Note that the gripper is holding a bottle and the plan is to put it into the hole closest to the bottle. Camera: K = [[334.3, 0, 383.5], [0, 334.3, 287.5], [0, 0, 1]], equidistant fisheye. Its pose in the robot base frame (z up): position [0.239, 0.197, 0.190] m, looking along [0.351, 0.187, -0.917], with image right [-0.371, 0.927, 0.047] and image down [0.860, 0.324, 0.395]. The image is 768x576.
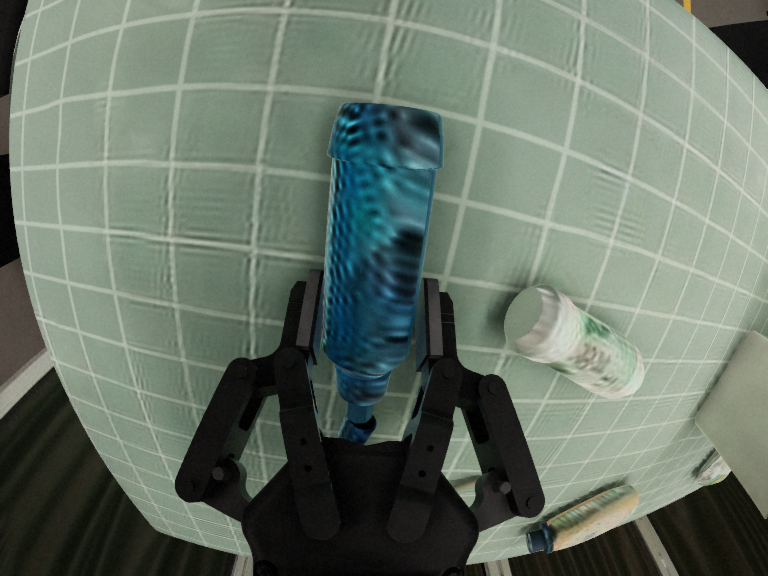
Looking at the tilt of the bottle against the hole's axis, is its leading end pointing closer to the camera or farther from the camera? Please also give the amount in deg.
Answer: 9° farther
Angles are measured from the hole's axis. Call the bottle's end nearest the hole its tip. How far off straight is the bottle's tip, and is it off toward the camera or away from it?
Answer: 9°, away from the camera
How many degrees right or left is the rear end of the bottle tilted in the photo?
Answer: 13° left.
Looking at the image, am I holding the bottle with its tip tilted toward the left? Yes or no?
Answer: No
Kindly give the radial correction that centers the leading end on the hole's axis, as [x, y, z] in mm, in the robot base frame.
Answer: [0.0, 2.9, -0.2]
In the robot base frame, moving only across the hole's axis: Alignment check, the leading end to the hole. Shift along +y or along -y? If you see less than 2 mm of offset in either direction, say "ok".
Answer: +y
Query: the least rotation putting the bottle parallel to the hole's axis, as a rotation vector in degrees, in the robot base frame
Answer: [0, -4, -16]
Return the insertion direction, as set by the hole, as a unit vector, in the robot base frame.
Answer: [1.00, 0.00, -0.01]
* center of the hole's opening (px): (361, 418)
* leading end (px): (358, 414)
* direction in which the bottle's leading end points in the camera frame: [-0.11, 0.88, 0.47]
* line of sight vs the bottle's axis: 40°
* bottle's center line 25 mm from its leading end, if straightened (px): (374, 382)
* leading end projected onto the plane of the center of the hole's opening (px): (357, 417)
